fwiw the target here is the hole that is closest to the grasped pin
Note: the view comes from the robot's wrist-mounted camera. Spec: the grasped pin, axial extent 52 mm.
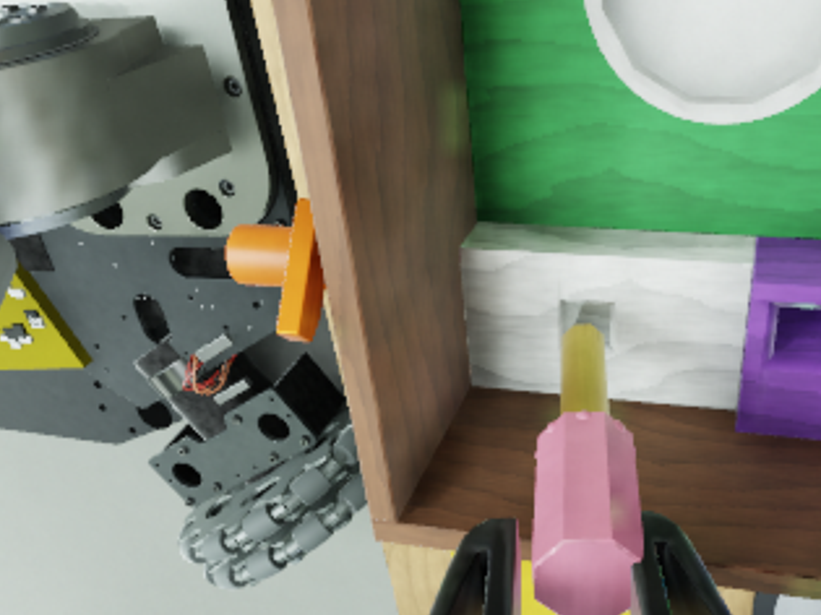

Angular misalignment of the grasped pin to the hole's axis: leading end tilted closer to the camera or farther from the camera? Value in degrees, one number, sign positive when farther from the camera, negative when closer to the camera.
4

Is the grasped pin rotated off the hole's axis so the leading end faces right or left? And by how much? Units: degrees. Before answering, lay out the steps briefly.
Leading end at (582, 333)
50 mm back along its center line: (588, 569)
If it were straight, that would be at (491, 568)
The difference has a component of 90.5 px right
At about 9.96 px/mm, that's 90.5 / 9.96 = 9.1 mm
Its tail end leans asin(9.1 / 50) = 10° that way, so its leading end points left
So: 10° left

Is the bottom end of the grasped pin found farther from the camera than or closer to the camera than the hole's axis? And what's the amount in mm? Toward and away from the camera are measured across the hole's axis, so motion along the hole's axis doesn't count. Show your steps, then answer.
Leading end at (582, 333), hole at (587, 327)
Gap along the axis ≈ 8.7 mm
Pushed straight in, it lands at (593, 306)
Its miss has a component of 21.2 px closer to the camera
Scale that way ≈ 5.73 px/mm
Offset = 21.2 / 5.73 = 3.7 mm
So: 3.7 mm closer

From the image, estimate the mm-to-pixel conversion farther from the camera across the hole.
5.6

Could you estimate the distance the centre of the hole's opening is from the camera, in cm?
14.0 cm

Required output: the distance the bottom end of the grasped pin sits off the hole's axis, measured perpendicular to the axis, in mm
3.7
